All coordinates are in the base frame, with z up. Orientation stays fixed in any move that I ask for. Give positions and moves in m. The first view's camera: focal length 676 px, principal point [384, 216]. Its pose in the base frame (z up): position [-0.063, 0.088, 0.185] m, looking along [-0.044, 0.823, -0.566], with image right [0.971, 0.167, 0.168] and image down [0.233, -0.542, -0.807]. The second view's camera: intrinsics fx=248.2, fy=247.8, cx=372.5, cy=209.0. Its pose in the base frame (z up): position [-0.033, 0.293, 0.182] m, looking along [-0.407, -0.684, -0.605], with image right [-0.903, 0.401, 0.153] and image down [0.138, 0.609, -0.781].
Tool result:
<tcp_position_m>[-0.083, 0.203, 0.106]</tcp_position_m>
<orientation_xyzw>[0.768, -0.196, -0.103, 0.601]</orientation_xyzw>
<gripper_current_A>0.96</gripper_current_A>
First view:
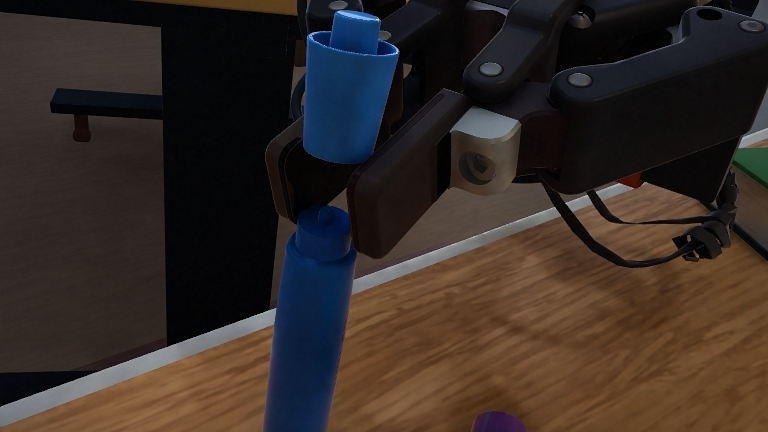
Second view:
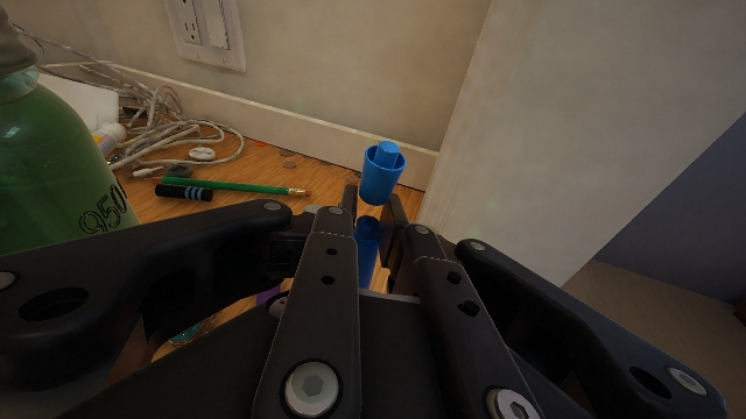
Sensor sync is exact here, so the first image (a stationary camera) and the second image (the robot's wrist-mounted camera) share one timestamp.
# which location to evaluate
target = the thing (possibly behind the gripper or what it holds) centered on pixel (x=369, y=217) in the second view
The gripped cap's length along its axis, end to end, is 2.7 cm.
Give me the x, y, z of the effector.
[-0.083, 0.203, 0.106]
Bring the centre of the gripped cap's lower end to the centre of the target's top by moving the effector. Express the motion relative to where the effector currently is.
[0.000, 0.000, -0.014]
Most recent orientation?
[0.768, -0.196, -0.103, 0.601]
